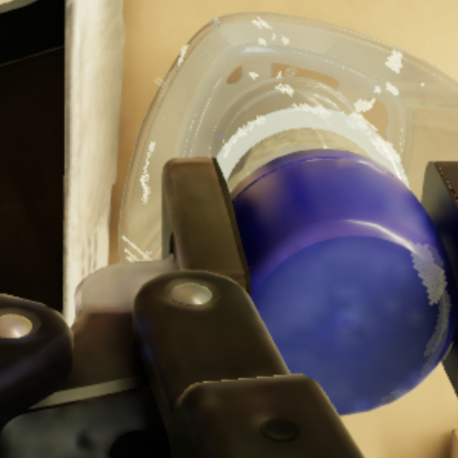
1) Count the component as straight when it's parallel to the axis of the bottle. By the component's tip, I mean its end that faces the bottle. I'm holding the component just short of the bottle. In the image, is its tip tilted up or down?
Up
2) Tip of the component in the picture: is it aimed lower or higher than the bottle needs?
higher
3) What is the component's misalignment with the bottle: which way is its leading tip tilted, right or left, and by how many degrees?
Left, 9 degrees
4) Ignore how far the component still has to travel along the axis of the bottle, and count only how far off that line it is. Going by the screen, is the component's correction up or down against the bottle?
The correction is up on the screen.
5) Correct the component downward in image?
No
